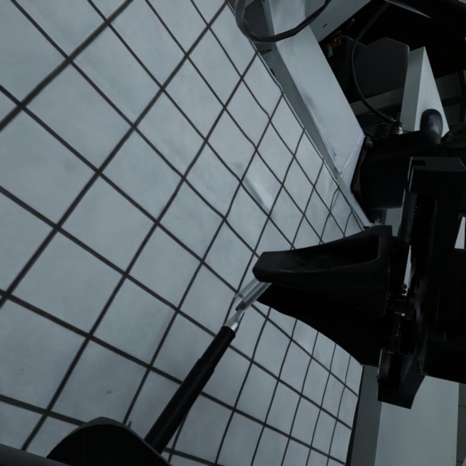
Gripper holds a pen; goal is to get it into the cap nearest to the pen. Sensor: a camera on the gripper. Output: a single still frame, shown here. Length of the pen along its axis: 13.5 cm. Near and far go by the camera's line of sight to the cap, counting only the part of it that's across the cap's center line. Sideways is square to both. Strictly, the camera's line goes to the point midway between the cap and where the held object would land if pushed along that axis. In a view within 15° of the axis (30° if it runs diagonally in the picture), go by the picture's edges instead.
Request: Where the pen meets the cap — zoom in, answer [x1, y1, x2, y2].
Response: [170, 270, 270, 370]
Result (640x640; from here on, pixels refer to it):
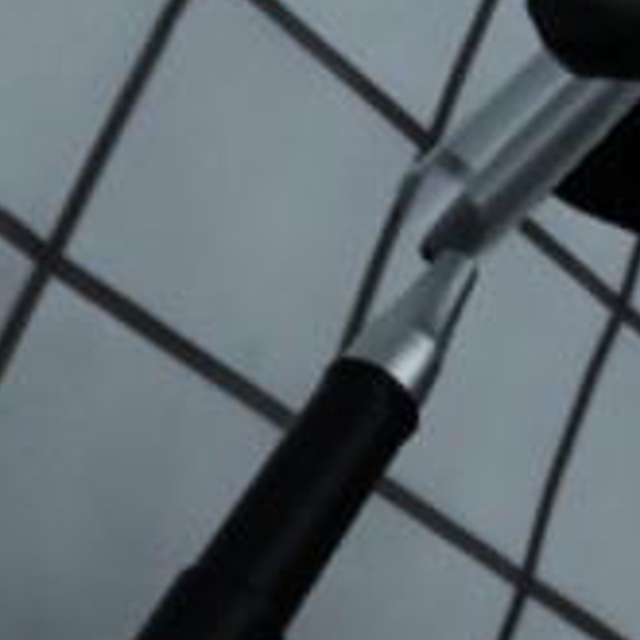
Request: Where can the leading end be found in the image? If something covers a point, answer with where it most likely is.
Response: (460, 263)
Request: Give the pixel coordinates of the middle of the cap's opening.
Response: (442, 218)
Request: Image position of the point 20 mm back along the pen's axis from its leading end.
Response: (344, 439)
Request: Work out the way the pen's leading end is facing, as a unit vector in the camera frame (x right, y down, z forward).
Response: [0.47, -0.52, 0.71]
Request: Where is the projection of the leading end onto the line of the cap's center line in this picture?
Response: (435, 225)
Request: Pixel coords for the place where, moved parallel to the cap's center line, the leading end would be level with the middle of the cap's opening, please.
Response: (467, 256)
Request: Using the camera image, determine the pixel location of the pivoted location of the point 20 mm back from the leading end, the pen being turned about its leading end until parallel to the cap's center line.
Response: (314, 412)
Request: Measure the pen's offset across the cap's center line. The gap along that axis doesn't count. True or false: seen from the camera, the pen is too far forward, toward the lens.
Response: False
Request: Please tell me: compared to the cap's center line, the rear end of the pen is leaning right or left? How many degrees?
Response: 9 deg right
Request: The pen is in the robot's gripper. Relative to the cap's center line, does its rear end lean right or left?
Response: right
